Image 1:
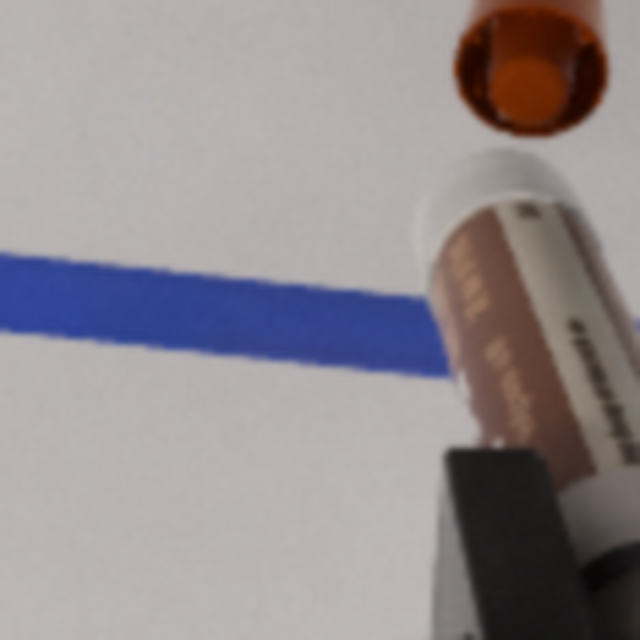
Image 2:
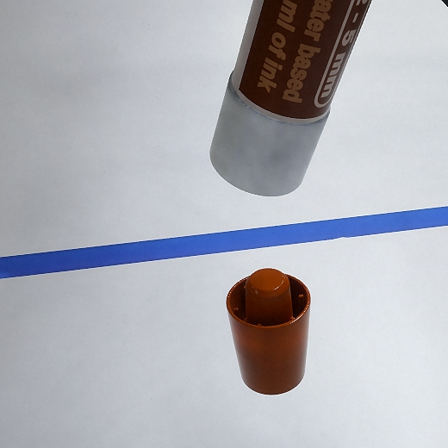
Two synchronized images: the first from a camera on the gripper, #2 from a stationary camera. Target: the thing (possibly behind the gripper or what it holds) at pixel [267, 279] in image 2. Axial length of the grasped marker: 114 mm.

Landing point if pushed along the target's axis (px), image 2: [263, 273]
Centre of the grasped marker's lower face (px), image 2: [257, 164]
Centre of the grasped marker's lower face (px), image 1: [497, 230]
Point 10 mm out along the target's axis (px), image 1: [523, 143]
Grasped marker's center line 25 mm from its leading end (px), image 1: [529, 311]
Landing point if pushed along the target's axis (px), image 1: [512, 99]

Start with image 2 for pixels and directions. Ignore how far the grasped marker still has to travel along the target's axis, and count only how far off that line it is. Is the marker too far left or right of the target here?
left

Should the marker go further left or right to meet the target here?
right
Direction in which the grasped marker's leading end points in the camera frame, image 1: [-0.06, -0.36, 0.93]
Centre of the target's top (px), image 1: [528, 97]
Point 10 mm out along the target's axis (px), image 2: [265, 240]
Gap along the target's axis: 26.7 mm

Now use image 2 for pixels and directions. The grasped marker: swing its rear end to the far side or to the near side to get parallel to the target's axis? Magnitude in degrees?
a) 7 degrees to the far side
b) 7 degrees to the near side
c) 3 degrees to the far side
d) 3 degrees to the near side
a

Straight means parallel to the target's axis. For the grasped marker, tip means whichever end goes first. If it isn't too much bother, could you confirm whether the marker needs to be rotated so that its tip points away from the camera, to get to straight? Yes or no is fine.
No

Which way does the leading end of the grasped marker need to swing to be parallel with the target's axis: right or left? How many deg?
17 degrees right

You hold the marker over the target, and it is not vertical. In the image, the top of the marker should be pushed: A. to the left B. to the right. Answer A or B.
A

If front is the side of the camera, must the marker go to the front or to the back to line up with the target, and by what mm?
To the front, 1.7 mm.

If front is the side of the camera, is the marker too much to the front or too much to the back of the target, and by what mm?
Too much to the back, 1.7 mm.
